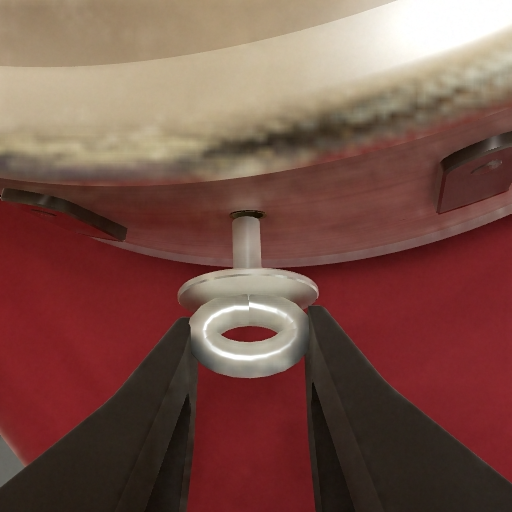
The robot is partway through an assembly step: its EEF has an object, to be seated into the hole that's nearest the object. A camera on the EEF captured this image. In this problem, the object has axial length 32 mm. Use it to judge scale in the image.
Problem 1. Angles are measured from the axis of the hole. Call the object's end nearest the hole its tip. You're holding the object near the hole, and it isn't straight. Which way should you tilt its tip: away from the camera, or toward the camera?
toward
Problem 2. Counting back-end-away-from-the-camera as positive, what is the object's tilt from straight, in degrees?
-13 degrees
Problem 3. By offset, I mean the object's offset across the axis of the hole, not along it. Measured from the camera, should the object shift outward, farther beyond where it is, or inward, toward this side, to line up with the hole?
Outward
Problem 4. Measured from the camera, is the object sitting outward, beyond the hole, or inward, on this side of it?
Inward
